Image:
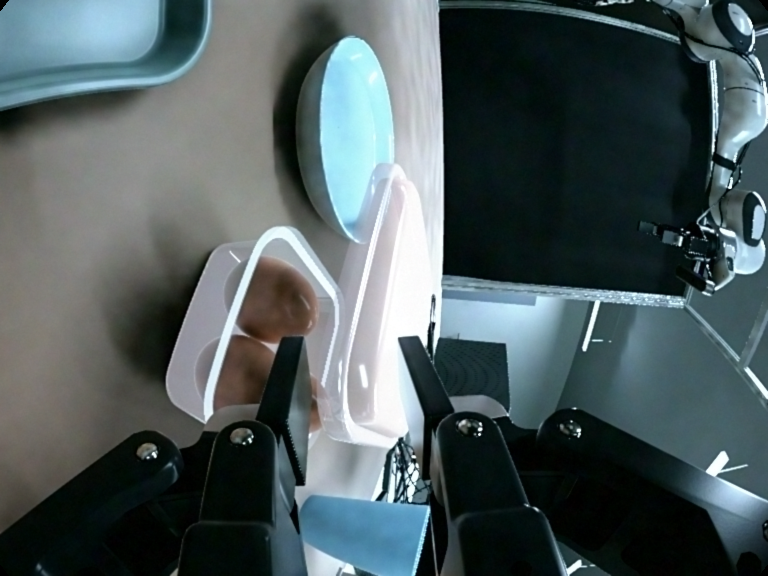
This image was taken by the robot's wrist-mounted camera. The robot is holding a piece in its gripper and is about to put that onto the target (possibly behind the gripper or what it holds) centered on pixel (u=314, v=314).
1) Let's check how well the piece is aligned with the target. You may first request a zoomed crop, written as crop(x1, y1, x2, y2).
crop(200, 100, 600, 500)
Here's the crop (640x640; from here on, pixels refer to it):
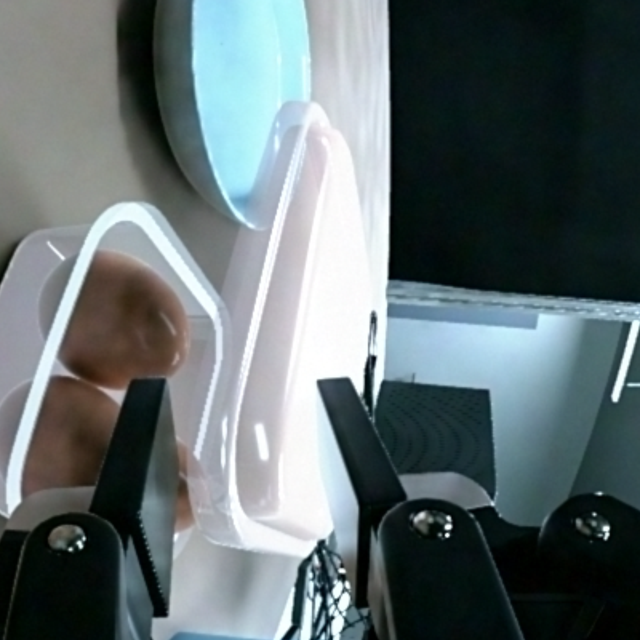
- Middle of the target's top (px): [183, 343]
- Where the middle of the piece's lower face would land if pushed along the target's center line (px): [179, 340]
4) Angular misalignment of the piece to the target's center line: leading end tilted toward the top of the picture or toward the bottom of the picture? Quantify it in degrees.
Down, 1°
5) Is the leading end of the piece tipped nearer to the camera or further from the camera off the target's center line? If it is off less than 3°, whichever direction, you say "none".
none
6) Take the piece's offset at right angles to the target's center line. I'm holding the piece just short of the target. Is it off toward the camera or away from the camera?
It's off toward the camera.
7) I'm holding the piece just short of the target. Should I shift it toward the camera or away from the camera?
I should shift it away from the camera.
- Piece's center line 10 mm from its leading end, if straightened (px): [334, 358]
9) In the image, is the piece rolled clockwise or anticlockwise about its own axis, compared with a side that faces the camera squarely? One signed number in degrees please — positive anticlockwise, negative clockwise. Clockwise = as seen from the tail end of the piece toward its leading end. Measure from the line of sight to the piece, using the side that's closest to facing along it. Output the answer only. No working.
-23
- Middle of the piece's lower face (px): [296, 354]
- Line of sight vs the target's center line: 63°
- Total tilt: 1°
